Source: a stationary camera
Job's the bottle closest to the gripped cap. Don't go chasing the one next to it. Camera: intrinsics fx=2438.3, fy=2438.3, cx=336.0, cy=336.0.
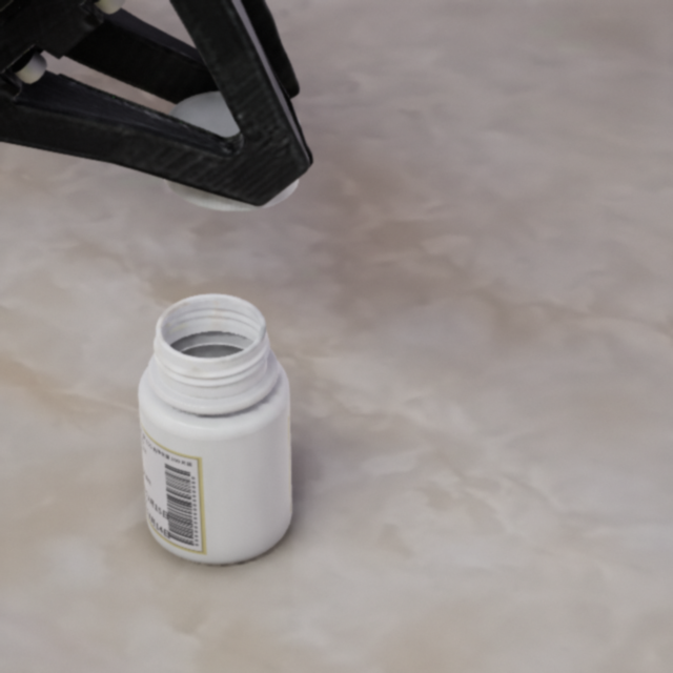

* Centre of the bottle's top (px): [211, 326]
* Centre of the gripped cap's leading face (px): [231, 175]
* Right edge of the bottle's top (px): [266, 324]
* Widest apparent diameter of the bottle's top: 109 px
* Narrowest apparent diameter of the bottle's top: 67 px
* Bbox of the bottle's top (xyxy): [156, 293, 265, 360]
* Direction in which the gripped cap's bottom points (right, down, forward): [-0.07, 0.81, 0.58]
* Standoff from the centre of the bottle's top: 38.7 mm
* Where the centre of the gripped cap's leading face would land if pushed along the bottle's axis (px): [236, 320]
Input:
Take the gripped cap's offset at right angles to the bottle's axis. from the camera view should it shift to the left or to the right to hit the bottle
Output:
to the left
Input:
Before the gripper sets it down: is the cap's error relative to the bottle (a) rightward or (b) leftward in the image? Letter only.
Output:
a
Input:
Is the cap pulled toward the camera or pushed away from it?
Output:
pushed
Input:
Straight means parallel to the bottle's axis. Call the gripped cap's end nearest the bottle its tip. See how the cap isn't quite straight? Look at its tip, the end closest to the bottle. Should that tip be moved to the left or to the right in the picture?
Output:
Right
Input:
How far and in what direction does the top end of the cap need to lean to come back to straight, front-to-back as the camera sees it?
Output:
2° toward the camera
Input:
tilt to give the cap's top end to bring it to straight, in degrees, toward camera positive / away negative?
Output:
+2°
